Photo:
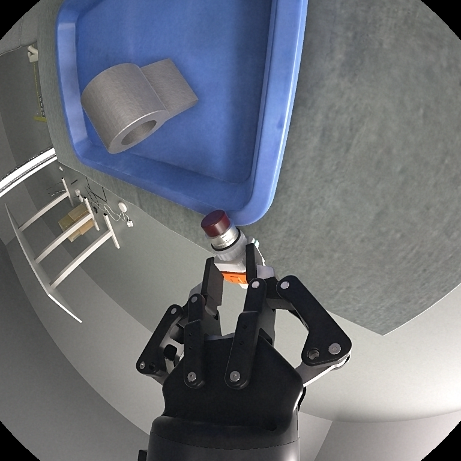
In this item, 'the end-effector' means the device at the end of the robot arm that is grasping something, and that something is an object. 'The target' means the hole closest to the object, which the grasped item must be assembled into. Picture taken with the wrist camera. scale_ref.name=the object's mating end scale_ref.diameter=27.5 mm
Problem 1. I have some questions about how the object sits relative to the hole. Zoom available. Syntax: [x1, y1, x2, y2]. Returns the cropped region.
[30, 80, 290, 340]
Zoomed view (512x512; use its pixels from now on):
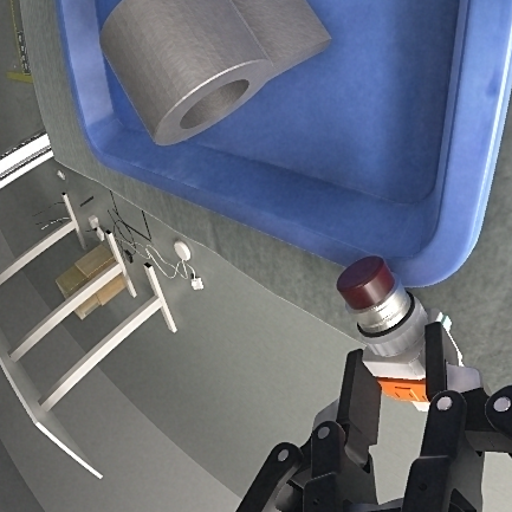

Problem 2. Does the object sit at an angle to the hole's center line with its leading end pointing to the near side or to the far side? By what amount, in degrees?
11° to the near side

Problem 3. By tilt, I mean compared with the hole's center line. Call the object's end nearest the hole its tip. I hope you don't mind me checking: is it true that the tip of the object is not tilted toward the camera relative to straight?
No

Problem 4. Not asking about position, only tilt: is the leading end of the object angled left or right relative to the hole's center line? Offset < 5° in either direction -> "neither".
neither
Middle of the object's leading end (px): x=358, y=271
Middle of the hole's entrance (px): x=214, y=104
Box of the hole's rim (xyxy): [179, 79, 249, 128]
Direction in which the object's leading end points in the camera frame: [-0.46, -0.73, -0.51]
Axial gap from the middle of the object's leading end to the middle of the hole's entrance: 81.9 mm
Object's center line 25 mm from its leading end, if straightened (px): x=391, y=322
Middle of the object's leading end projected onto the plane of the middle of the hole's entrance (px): x=240, y=89
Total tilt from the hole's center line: 11°
